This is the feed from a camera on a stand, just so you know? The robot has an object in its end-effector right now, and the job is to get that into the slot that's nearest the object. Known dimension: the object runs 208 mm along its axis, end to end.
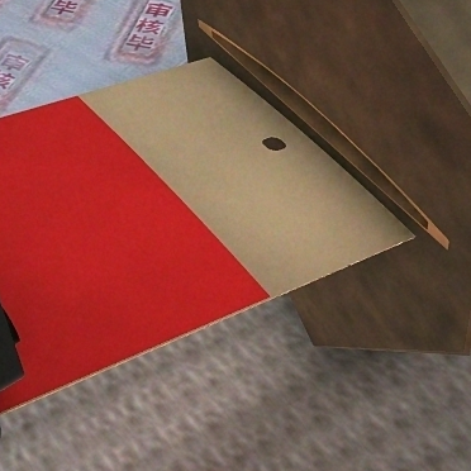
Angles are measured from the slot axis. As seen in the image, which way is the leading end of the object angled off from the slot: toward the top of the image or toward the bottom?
bottom
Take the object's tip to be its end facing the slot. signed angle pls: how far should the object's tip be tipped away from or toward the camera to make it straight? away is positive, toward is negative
-12°
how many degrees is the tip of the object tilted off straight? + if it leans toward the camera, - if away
-12°
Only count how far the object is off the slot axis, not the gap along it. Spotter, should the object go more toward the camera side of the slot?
Yes
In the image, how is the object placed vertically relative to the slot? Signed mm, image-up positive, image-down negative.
-4 mm
